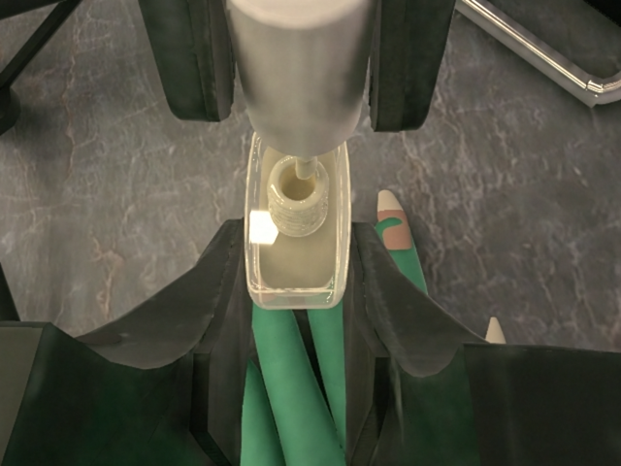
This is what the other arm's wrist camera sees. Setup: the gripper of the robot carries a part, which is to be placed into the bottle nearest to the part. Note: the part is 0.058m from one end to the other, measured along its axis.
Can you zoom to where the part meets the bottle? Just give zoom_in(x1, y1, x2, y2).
zoom_in(230, 80, 390, 240)
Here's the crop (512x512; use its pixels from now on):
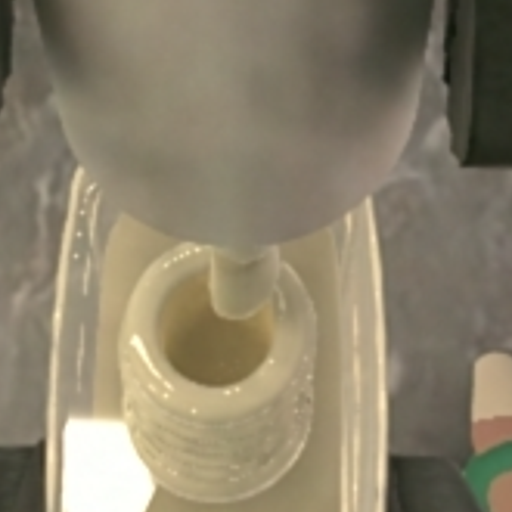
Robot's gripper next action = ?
Move the part 2 mm left and 1 mm closer to the camera. Then slide it straight in.
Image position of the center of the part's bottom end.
[245, 300]
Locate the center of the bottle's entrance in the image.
[216, 326]
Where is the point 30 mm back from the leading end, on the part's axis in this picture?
[236, 48]
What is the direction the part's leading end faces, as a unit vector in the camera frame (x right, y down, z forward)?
[0.01, 0.26, 0.97]
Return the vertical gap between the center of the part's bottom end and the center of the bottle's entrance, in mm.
1 mm
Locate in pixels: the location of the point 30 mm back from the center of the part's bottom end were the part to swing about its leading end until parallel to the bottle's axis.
[242, 65]
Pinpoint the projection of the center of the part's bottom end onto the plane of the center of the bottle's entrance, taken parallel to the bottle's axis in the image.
[246, 308]
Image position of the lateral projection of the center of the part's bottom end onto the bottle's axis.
[216, 318]
